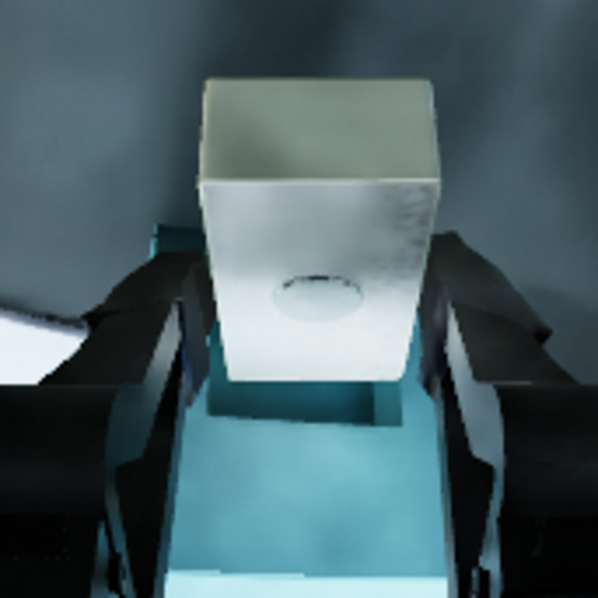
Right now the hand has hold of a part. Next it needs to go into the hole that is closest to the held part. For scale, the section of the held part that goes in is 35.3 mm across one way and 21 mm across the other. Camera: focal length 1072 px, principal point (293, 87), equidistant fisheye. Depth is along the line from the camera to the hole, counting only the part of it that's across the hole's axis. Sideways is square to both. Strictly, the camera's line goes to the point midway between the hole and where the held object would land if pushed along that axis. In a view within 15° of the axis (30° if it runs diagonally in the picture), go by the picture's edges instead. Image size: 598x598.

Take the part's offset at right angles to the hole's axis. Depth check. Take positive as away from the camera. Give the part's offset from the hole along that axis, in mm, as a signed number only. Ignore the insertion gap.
+3

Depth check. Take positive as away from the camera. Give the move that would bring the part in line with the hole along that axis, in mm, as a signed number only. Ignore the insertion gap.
-3

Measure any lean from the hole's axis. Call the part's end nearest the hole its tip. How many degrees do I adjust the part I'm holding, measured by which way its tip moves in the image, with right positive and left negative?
-11°
